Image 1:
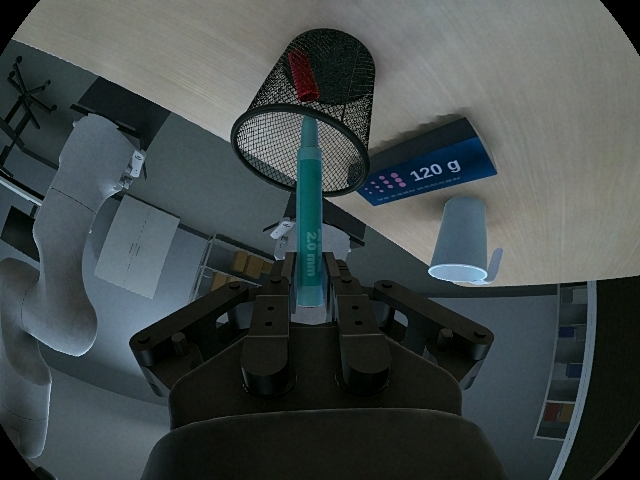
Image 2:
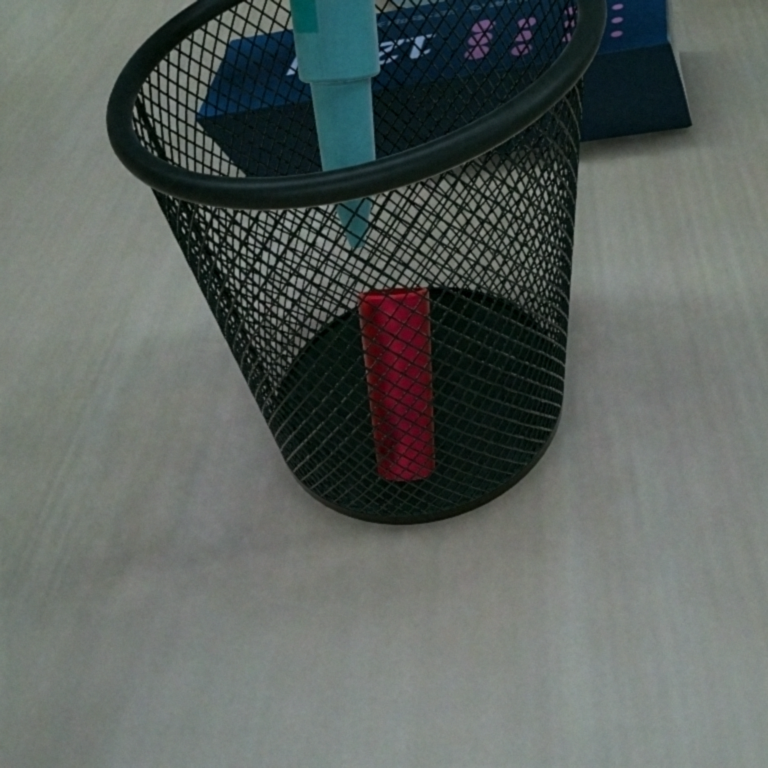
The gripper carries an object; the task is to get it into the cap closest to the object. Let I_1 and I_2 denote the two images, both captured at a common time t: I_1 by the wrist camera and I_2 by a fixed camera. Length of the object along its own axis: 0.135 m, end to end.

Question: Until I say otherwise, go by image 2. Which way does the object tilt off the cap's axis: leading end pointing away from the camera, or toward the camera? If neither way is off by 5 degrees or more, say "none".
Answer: away

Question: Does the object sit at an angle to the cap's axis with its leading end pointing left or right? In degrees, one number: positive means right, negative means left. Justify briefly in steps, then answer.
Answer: Leading end at (357, 246)
30 mm back along its center line: (342, 103)
If it were straight, that would be at (344, 102)
The difference has a component of 1.3 px left
At about 4.85 px/mm, that's 1.3 / 4.85 = 0.3 mm
Its rear end leans asin(0.3 / 30) = 1° that way, so its leading end points right
=> 1

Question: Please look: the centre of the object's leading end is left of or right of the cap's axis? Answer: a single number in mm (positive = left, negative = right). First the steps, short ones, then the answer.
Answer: Leading end at (357, 246), cap at (392, 291)
Gap along the axis ≈ 11.1 mm
Pushed straight in, it lands at (361, 296)
Its miss has a component of 31.2 px left
Scale that way ≈ 4.42 px/mm
Offset = 31.2 / 4.42 = 7.1 mm
=> 7.1

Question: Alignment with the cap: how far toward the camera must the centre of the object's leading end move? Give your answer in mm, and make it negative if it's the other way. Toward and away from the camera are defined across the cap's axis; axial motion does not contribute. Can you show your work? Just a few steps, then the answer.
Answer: Image 2: leading end at (357, 246), cap at (392, 291)
Image 1: leading end at (309, 105), cap at (309, 97)
Let g be the gap along the axis, d the offset away from image 2's camera, and s the offset to the right in image 2
s ≈ -7.1 mm
In image 2 it looks 10.4 mm out along the axis: 0.99 g + 0.11 d = 10.4
In image 1 it looks -1.1 mm across the axis (right is positive): 0.85 d - 0.52 s = -1.1
Solving: g = 11.1 mm, d = -5.6 mm
=> -5.6
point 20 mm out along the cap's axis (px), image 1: (315, 120)
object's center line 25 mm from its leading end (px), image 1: (309, 136)
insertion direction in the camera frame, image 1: [-0.24, -0.97, -0.10]
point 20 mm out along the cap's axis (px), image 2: (385, 202)
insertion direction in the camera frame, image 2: [0.08, 0.97, 0.23]
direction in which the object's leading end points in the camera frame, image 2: [0.08, 0.87, 0.48]
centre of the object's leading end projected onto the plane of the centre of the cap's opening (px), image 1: (306, 92)
